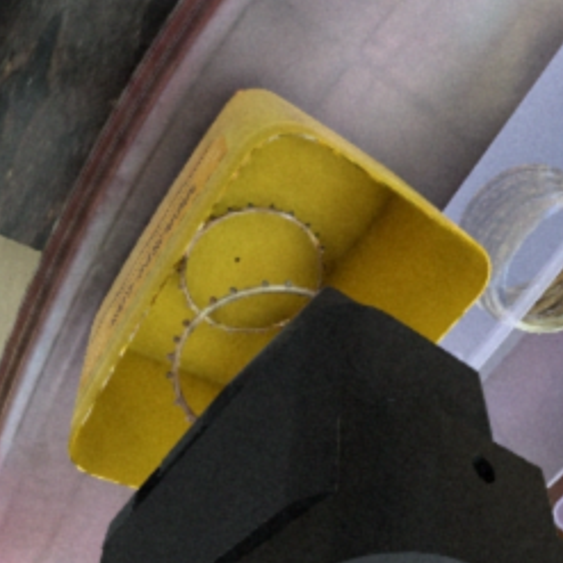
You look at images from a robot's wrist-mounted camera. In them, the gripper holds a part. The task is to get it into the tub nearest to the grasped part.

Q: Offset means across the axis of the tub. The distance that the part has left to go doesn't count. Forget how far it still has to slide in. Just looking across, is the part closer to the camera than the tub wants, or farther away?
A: closer
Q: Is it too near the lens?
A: Yes
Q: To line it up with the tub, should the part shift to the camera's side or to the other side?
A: the other side
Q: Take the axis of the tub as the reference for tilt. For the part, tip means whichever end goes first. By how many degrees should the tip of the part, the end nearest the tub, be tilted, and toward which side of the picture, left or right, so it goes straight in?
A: 6° to the left
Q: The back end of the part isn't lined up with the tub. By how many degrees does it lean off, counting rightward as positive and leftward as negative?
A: -6°
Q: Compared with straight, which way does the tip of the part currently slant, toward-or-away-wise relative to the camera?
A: Away from the camera
